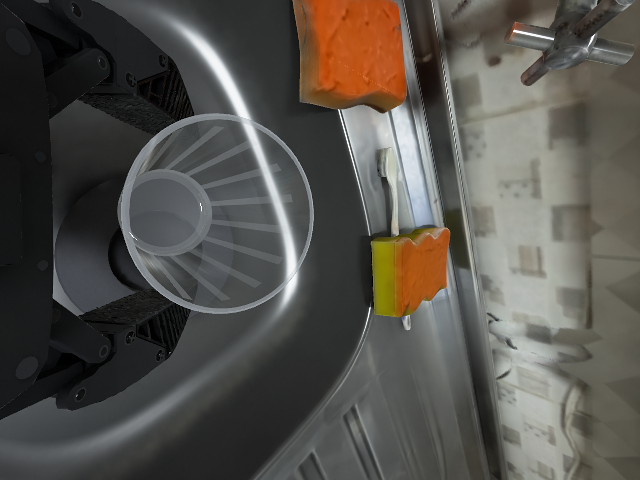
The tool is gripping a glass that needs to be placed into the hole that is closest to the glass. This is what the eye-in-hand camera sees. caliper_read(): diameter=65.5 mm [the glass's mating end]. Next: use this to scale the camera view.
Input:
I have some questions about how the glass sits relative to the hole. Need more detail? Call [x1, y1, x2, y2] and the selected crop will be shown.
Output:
[80, 110, 320, 350]
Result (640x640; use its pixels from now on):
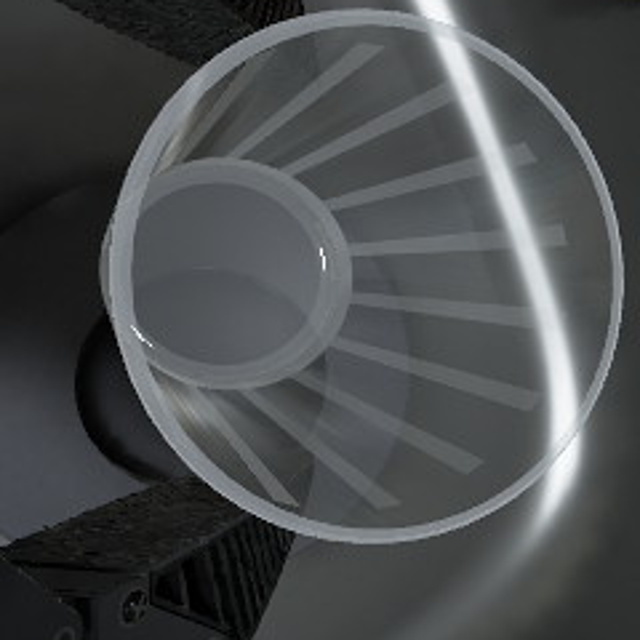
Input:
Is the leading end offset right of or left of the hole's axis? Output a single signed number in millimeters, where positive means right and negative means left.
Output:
5.1
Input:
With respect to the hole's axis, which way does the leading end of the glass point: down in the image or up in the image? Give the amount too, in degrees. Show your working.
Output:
Leading end at (227, 275)
50 mm back along its center line: (279, 277)
If it were straight, that would be at (278, 274)
The difference has a component of 3.4 px down in the image
At about 4.08 px/mm, that's 3.4 / 4.08 = 0.8 mm
Its tail end leans asin(0.8 / 50) = 1° that way, so its leading end points up in the image
Final answer: 1° up
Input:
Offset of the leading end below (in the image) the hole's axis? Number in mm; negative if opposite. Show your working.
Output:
Leading end at (227, 275), hole at (212, 381)
Gap along the axis ≈ 0.7 mm
Pushed straight in, it lands at (226, 275)
Its miss has a component of 105.7 px up in the image
Scale that way ≈ 3.4 px/mm
Offset = 105.7 / 3.4 = 31.1 mm
Final answer: -31.1
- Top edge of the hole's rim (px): (207, 267)
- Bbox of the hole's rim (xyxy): [74, 268, 327, 492]
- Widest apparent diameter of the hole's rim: 253 px
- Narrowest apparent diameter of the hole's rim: 224 px
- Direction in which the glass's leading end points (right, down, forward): [-0.65, -0.08, 0.76]
